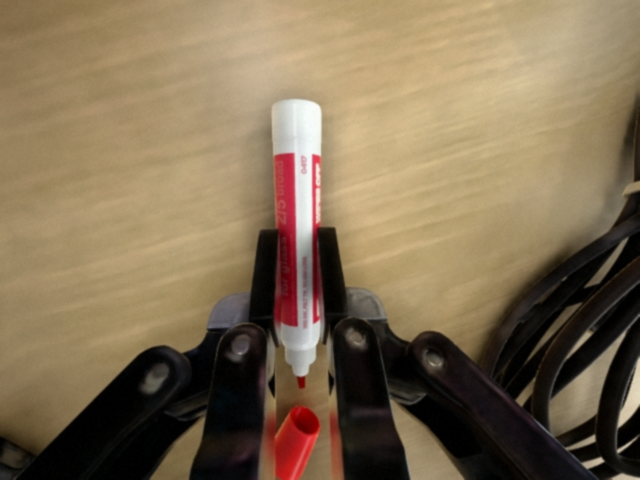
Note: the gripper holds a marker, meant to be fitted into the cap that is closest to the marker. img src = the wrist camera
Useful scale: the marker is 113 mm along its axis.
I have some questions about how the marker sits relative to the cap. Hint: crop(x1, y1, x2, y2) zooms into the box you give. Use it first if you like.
crop(200, 320, 360, 480)
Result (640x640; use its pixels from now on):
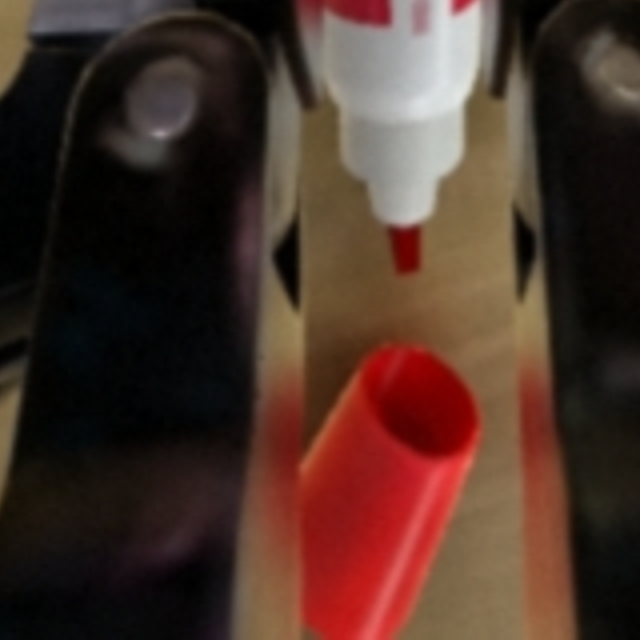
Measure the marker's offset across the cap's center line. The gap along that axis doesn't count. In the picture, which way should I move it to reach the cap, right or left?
right
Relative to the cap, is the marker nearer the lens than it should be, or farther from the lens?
Nearer
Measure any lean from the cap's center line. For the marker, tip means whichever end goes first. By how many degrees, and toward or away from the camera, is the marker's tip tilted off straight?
7 degrees, away from the camera.
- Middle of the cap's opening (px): [420, 400]
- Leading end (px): [406, 265]
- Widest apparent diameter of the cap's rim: 127 px
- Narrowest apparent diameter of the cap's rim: 88 px
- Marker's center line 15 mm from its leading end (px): [404, 136]
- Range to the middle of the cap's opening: 14.6 cm
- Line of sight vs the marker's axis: 52°
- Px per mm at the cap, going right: 9.0
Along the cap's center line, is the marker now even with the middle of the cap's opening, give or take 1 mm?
No
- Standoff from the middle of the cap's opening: 18.9 mm
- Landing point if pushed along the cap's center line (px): [338, 410]
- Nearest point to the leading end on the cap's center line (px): [486, 262]
